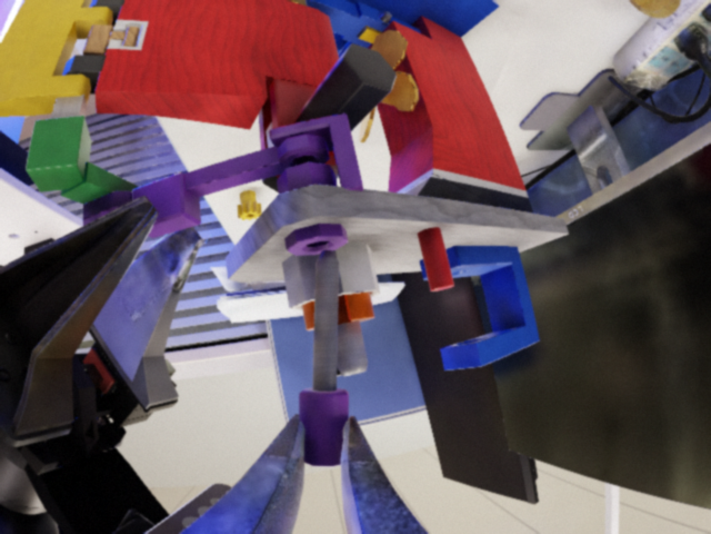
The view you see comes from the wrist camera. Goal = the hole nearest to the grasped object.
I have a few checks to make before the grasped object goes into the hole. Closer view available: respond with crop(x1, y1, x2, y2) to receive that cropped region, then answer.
crop(280, 220, 440, 380)
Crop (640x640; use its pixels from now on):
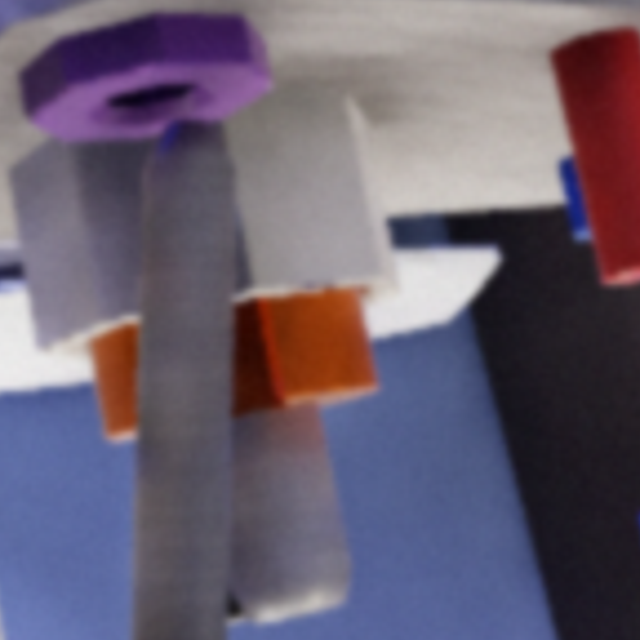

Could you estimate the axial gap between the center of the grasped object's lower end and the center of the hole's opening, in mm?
2.2 mm

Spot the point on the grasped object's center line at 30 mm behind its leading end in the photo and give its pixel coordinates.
[181, 524]

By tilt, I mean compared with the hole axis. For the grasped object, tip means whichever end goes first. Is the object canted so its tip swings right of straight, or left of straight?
Right

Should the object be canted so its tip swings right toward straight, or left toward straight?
Left

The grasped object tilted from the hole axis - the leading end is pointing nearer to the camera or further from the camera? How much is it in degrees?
0 deg

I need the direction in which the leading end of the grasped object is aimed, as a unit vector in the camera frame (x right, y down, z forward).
[0.01, -0.98, 0.21]

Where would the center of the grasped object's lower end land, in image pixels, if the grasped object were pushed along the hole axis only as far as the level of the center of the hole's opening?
[187, 96]

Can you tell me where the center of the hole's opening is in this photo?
[151, 105]

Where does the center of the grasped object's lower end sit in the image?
[191, 124]
